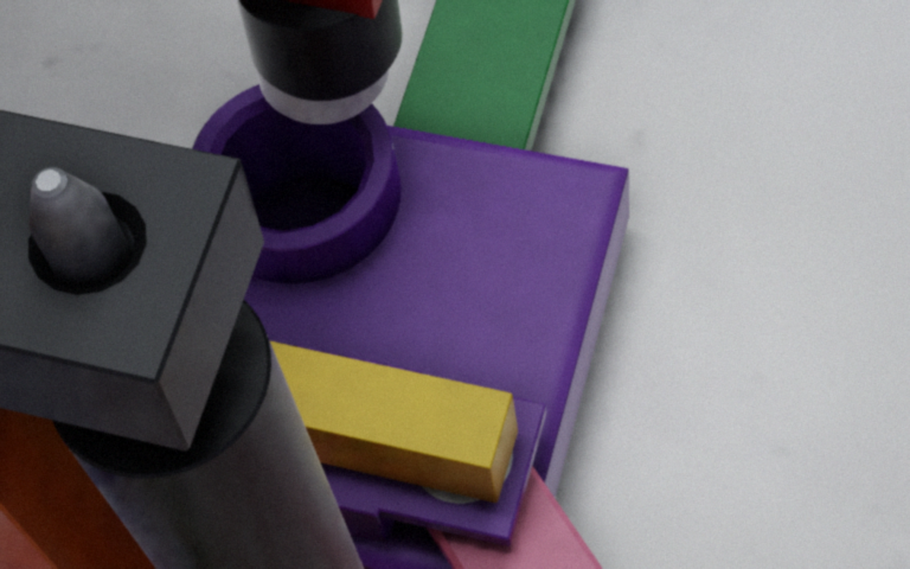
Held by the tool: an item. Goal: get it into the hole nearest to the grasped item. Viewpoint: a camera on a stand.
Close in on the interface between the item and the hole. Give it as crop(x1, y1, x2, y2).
crop(120, 0, 510, 390)
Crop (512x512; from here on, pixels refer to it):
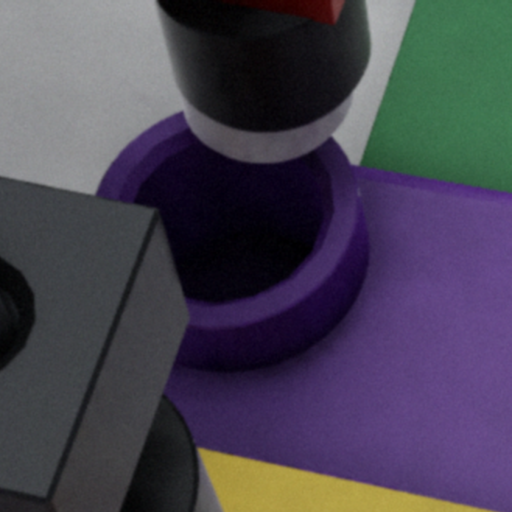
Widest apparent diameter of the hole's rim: 213 px
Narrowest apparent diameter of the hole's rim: 174 px

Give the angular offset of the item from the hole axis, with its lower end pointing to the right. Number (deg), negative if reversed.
-3

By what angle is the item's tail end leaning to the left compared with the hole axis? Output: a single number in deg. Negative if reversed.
-3
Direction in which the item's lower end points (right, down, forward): [0.07, 0.54, 0.84]

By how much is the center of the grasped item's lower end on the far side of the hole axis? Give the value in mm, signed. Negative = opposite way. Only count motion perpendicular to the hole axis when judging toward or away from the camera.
7.2
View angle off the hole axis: 35°
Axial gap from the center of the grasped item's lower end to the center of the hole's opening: 8.7 mm
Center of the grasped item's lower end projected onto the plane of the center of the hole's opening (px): (281,144)
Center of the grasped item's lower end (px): (270,104)
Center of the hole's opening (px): (223,210)

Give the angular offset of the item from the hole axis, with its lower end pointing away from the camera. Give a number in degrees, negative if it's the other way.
-3

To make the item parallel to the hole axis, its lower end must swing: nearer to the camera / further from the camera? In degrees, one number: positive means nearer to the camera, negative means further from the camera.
-3

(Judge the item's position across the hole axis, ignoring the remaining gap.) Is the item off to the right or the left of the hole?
It's off to the right.
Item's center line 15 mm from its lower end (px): (253,21)
